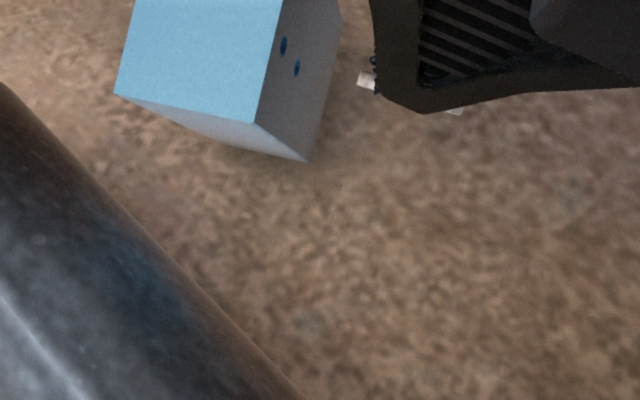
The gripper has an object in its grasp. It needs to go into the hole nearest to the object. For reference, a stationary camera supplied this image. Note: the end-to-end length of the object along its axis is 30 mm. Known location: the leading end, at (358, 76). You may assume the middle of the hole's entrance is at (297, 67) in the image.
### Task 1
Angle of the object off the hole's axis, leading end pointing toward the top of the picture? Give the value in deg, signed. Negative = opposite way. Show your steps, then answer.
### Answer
Leading end at (358, 76)
20 mm back along its center line: (428, 97)
If it were straight, that would be at (431, 91)
The difference has a component of 7.2 px toward the bottom of the picture
At about 3.81 px/mm, that's 7.2 / 3.81 = 1.9 mm
Its tail end leans asin(1.9 / 20) = 5° that way, so its leading end points toward the top of the picture
=> 5
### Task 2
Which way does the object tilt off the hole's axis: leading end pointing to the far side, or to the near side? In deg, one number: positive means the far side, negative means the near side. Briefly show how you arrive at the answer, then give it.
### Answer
If it were straight, the object would be seen about 82° from end-on
It's seen about 90° from end-on
Its tail end leans 90 - 82 = 8° to the far side, so its leading end points to the near side
=> -8
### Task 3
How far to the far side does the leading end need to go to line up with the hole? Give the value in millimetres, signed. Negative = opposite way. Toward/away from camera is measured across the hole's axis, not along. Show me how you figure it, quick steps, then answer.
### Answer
Leading end at (358, 76), hole at (297, 67)
Gap along the axis ≈ 16.8 mm
Pushed straight in, it lands at (299, 65)
Its miss has a component of 1.8 px to the far side
Scale that way ≈ 0.88 px/mm
Offset = 1.8 / 0.88 = 2.0 mm
=> -2.0
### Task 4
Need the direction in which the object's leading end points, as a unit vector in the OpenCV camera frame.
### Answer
[-0.96, -0.29, 0.00]
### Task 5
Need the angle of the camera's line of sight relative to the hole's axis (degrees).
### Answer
76°
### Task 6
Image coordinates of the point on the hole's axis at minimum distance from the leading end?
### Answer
(356, 79)
